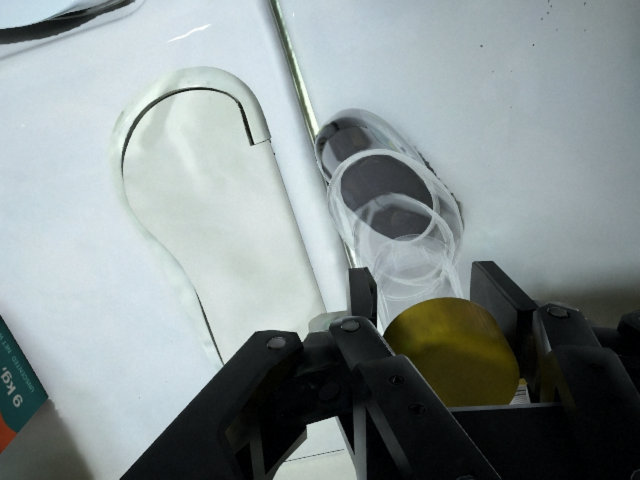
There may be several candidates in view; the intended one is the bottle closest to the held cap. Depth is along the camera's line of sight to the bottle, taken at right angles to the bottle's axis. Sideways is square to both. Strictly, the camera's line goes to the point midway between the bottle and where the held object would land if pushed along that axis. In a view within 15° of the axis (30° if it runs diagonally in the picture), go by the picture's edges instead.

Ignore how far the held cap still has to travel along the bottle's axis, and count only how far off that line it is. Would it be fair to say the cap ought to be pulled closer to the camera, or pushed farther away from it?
pulled
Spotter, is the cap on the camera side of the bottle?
No
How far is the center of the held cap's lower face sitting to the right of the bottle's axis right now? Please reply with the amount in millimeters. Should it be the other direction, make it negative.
+0.1
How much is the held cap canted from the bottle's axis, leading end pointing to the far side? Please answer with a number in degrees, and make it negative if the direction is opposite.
-7
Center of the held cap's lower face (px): x=439, y=347
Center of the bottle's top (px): x=421, y=299
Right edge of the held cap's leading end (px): x=498, y=327
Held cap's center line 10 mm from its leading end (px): x=448, y=371
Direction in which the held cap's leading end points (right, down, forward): [-0.02, -0.45, 0.89]
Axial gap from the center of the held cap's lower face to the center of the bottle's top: 26.8 mm
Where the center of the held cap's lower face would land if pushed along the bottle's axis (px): x=423, y=303
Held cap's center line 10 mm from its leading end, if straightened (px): x=446, y=367
